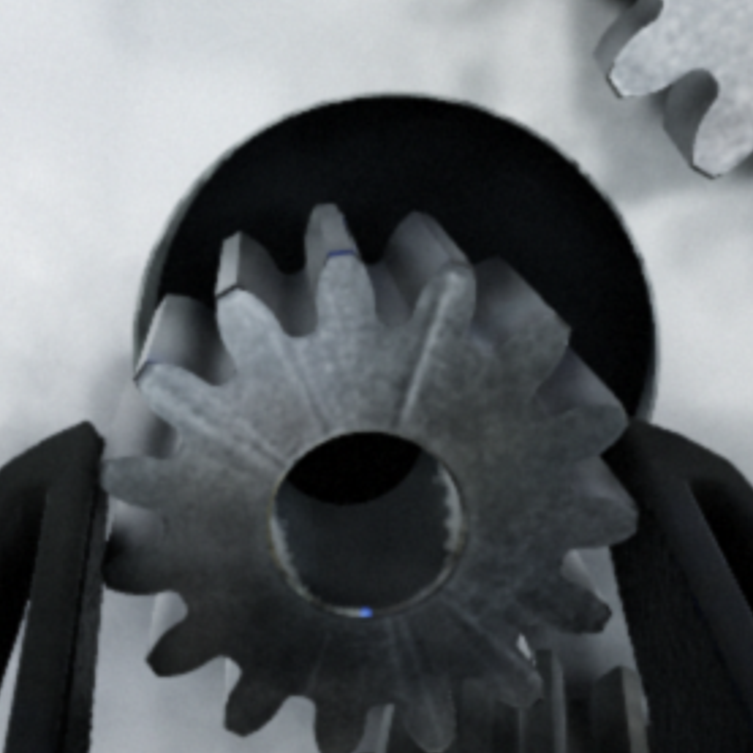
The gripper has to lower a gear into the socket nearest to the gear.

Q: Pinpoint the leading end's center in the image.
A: [346, 429]

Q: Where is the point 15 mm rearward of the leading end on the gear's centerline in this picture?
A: [356, 479]

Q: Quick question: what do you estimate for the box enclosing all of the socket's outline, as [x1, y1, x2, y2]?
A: [138, 95, 657, 599]

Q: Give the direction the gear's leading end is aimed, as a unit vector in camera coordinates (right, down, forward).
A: [0.02, -0.36, 0.93]

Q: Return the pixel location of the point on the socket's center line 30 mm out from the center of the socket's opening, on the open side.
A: [348, 472]

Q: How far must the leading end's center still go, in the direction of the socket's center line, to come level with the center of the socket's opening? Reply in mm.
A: 5 mm

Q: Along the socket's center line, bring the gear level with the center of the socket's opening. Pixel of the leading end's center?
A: [352, 413]

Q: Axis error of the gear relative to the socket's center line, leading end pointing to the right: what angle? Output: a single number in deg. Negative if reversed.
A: -9.2

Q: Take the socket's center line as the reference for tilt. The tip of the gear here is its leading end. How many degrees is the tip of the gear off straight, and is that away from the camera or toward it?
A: 5.4°, away from the camera

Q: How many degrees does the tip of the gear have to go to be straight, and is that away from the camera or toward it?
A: 5.4°, toward the camera

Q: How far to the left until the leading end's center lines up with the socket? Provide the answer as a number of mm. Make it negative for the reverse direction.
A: -1

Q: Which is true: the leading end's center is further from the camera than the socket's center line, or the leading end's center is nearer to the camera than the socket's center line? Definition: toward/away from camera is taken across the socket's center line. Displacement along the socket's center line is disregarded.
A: Further

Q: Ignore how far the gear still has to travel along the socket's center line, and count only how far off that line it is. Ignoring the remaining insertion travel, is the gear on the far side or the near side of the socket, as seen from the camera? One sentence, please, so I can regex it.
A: It is on the far side.
